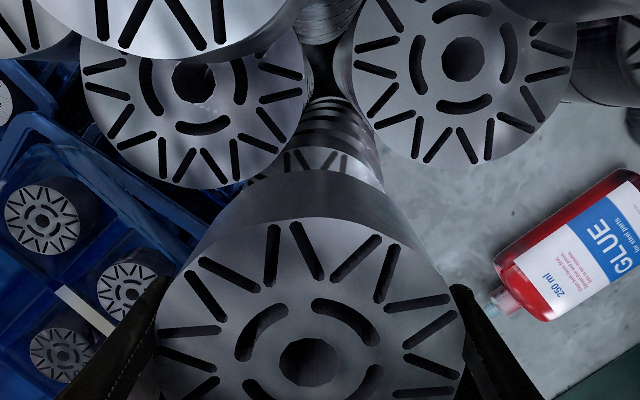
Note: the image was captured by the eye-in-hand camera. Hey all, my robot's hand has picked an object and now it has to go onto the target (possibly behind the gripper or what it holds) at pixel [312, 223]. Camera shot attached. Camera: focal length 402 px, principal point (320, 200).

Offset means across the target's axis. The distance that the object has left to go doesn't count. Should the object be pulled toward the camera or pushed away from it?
pushed
